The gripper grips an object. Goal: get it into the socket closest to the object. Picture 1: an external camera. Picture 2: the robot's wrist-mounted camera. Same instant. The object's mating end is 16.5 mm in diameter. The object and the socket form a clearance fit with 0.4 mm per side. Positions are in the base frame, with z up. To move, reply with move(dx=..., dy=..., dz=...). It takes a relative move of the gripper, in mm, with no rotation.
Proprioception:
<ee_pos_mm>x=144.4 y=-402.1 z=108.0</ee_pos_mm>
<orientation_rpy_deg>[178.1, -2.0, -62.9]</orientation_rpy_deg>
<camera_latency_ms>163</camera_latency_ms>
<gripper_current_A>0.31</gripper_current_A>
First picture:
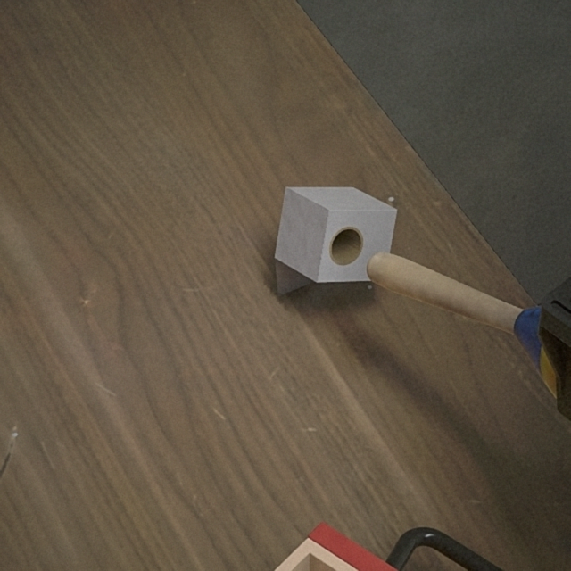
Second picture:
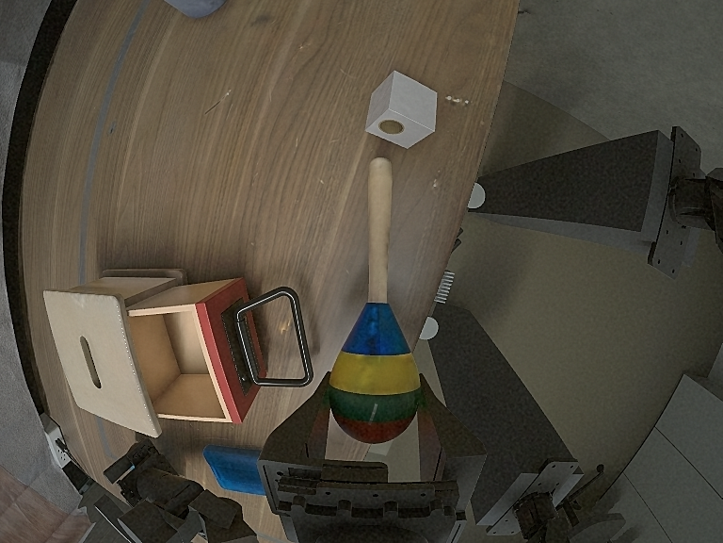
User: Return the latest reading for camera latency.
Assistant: 163 ms
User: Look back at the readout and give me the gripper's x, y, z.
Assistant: x=144.4 y=-402.1 z=108.0
